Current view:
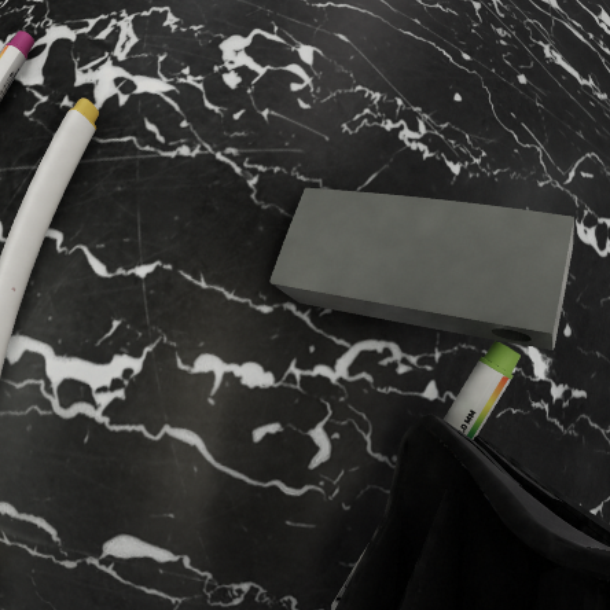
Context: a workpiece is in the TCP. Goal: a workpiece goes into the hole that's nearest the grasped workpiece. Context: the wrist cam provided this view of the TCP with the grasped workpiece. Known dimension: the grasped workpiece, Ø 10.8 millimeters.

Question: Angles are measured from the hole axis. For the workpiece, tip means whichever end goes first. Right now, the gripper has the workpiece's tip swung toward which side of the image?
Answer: Right
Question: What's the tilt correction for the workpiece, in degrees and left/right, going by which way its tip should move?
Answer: 19° left
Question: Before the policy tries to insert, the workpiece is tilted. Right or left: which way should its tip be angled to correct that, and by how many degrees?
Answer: Left, 19 degrees
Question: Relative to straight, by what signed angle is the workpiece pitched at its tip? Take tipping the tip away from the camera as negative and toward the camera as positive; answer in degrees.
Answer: +8°
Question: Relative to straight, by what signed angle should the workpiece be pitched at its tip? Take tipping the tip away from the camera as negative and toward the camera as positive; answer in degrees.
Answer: -8°
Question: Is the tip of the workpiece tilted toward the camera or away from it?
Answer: toward
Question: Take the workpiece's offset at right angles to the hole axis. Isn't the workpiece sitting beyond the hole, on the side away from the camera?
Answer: Yes
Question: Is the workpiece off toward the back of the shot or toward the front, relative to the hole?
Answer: Toward the back
